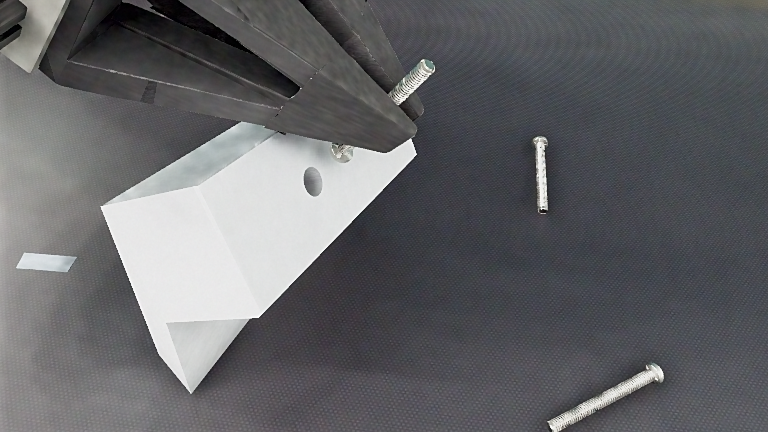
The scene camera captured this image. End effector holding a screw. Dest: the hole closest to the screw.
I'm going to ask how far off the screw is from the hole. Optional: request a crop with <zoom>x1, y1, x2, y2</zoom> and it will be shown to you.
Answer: <zoom>290, 80, 400, 190</zoom>
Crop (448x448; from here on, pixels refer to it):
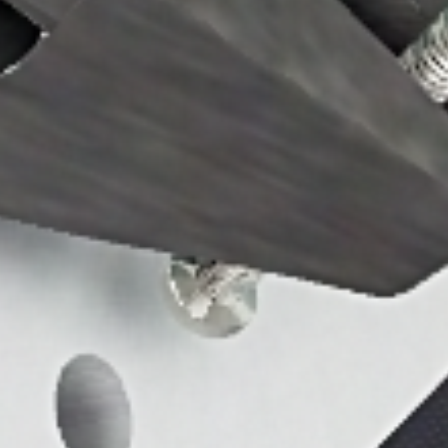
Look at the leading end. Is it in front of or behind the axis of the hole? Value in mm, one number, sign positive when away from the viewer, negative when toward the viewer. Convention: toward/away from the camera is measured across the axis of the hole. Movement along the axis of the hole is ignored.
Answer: 7
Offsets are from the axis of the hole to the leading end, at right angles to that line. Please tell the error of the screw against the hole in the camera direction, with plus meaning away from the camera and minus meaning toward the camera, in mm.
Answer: +7 mm
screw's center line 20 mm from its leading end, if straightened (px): (444, 249)
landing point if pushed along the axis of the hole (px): (134, 316)
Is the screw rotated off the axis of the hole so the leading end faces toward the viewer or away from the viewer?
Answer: away
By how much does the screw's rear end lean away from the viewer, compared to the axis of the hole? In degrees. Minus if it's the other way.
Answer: -16.0
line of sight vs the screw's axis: 44.0°
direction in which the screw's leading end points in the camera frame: [-0.55, 0.42, 0.73]
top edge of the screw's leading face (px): (173, 259)
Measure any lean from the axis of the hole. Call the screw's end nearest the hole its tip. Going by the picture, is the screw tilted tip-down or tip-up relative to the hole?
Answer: tip-down
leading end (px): (194, 303)
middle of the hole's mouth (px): (94, 414)
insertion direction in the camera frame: [-0.84, 0.12, 0.53]
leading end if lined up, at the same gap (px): (156, 402)
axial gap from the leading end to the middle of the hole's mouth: 5 mm
